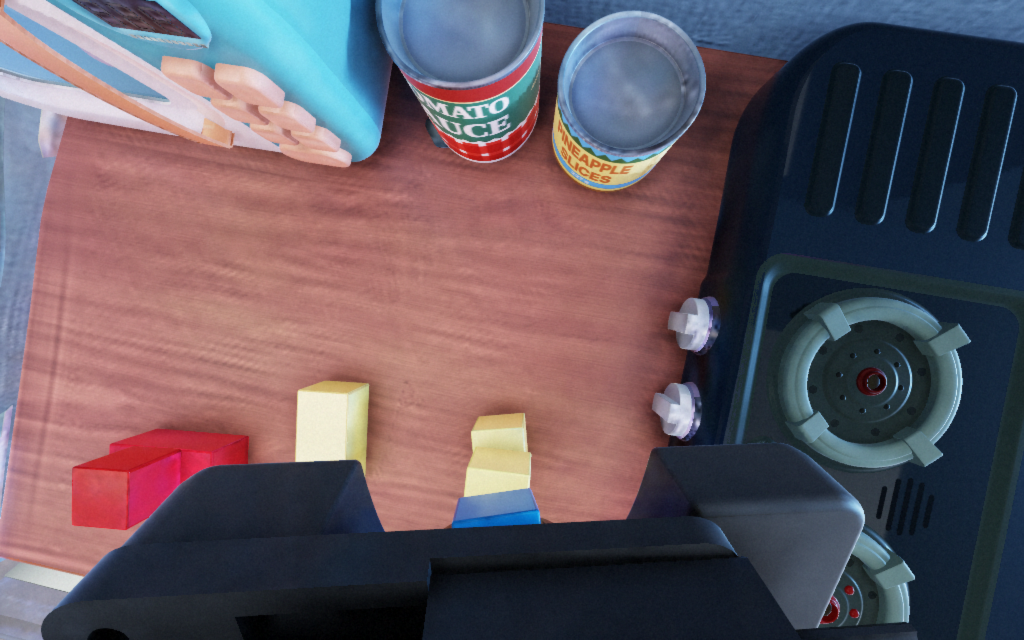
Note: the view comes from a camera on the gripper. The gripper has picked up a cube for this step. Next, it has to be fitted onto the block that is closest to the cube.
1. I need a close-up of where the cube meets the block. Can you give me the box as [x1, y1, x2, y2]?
[370, 390, 590, 610]
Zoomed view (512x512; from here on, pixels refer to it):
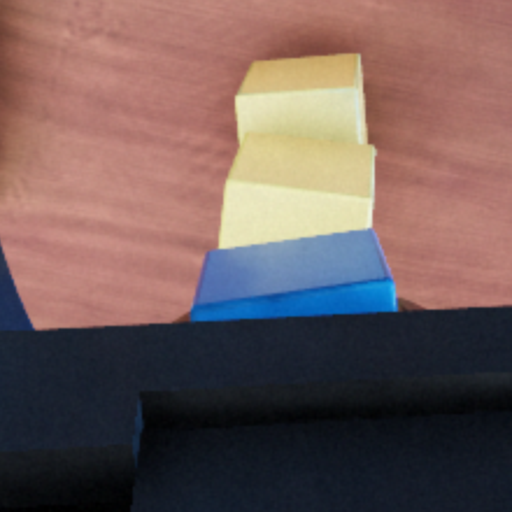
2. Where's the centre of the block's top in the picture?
x=292, y=259
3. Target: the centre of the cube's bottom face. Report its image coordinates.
x=299, y=326
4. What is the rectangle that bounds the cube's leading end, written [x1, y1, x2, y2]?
[203, 225, 396, 431]
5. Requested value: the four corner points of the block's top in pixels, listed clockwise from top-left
x=222, y=179, x=375, y=196, x=361, y=339, x=209, y=322
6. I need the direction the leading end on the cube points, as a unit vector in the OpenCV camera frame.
[-0.06, 0.17, 0.98]
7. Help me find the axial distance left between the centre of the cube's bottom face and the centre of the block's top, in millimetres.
29.2 mm
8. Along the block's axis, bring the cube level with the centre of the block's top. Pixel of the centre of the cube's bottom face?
x=311, y=244
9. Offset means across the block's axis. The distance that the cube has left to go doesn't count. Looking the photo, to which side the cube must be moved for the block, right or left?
Left
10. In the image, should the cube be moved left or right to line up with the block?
Left
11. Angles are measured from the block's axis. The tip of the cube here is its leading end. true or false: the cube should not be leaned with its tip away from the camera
true
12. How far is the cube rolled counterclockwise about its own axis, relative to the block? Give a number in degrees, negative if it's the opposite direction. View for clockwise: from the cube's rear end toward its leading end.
12
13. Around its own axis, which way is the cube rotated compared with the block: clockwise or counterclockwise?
counterclockwise
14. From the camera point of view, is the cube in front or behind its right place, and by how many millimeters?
In front, 3.7 mm
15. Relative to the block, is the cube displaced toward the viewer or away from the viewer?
Toward the viewer
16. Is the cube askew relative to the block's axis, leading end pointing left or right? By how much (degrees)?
left, 4°
